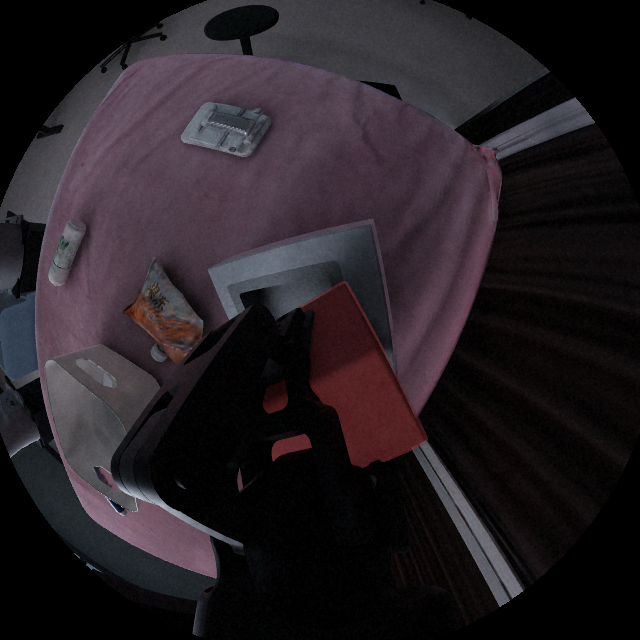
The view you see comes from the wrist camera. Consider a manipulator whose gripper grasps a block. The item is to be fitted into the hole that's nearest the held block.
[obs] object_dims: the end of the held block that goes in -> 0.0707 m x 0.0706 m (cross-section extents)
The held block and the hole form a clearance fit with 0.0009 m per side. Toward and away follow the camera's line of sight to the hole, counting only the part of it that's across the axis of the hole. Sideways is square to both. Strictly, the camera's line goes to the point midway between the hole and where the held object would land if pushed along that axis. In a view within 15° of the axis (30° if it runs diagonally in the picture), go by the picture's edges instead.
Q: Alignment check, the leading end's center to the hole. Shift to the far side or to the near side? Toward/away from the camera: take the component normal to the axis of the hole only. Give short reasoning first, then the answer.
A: Leading end at x=323, y=349, hole at x=294, y=329
Gap along the axis ≈ 18.5 mm
Pushed straight in, it lands at x=329, y=334
Its miss has a component of 11.8 px to the near side
Scale that way ≈ 1.09 px/mm
Offset = 11.8 / 1.09 = 10.8 mm
=> far side
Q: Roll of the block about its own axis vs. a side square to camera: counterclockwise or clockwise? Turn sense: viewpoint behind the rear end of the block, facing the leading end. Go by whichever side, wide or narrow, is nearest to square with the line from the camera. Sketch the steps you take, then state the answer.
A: Across its leading end, its midline runs from x=279, y=372 to x=370, y=324
Square to the camera, that would run from x=270, y=356 to x=375, y=342
So it's rolled about 24° counterclockwise
=> counterclockwise
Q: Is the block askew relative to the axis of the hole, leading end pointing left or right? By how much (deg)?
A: 15° left
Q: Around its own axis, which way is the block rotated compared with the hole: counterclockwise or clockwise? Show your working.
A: Across its leading end, its midline runs from x=279, y=372 to x=370, y=324
Matched to the hole, that would run from x=272, y=362 to x=374, y=335
So it's rolled about 15° counterclockwise
=> counterclockwise
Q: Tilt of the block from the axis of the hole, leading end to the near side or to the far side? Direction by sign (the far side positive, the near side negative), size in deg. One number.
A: 11
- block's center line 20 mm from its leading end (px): x=325, y=369
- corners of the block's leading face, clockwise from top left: x=247, y=335, x=345, y=278, x=390, y=360, x=306, y=401
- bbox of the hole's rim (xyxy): [238, 275, 351, 367]
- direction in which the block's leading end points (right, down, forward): [-0.06, -0.45, 0.89]
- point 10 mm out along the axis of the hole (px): x=289, y=337
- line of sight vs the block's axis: 34°
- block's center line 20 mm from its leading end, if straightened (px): x=314, y=370
